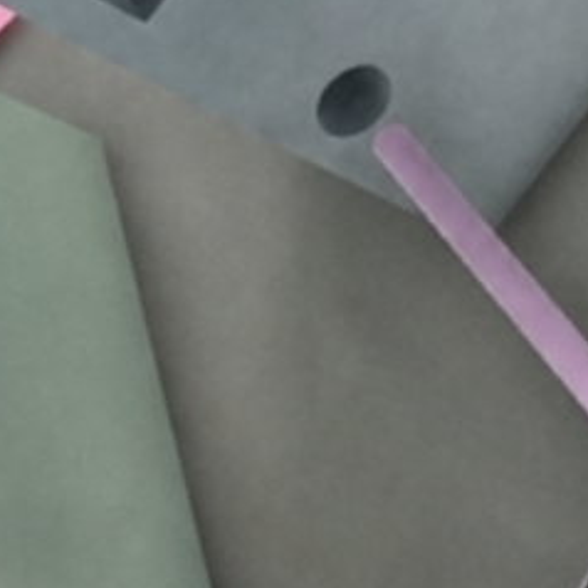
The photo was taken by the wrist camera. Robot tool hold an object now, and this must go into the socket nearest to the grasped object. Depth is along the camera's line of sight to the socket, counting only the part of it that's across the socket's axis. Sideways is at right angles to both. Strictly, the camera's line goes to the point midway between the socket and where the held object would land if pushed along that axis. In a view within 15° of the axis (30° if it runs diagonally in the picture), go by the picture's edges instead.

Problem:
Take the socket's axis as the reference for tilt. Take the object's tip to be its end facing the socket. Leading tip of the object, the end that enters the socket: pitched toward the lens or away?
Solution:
Toward the lens

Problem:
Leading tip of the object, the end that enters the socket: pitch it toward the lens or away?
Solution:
Away

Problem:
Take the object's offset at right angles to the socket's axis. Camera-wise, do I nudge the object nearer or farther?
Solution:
nearer
